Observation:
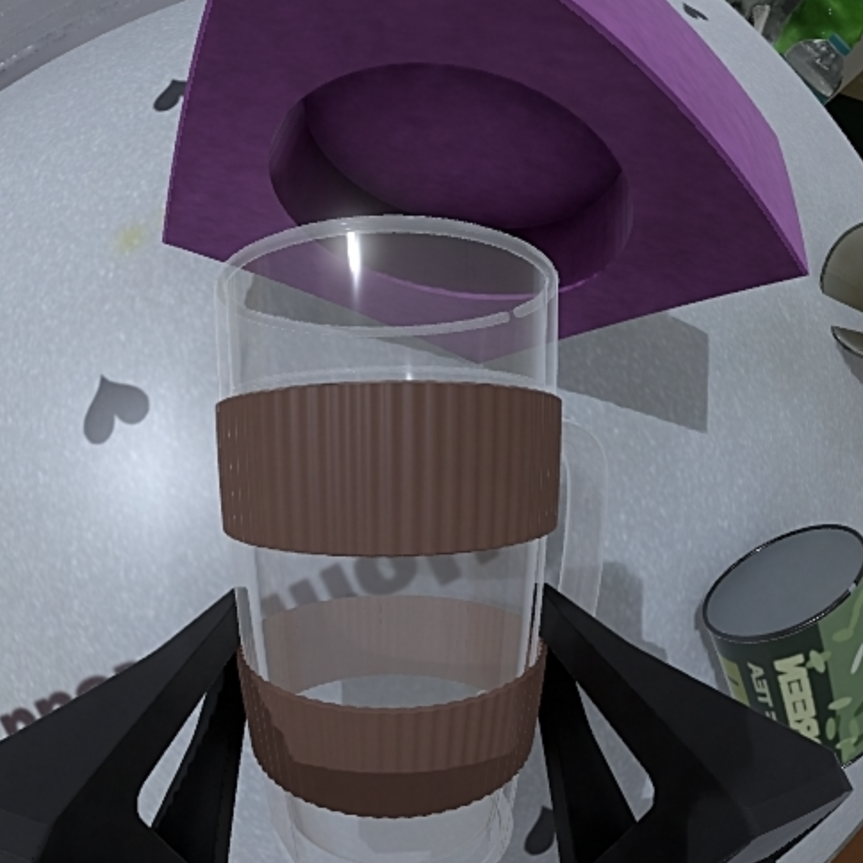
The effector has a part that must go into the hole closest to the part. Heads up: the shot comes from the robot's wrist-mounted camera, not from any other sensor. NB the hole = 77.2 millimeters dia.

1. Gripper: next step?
Tilt the part's tail end 14.3° left and 8.9° toward the camera, pivoting on its leading end. Shift the part 8 mm right and 10 mm toward the camera. Then slide it straight in.

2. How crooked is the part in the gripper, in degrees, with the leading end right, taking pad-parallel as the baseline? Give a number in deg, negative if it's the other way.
-0.2
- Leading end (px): (386, 288)
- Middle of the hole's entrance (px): (445, 209)
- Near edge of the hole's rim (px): (489, 72)
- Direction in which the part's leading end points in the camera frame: [-0.02, -1.00, -0.05]
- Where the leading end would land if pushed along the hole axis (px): (403, 225)
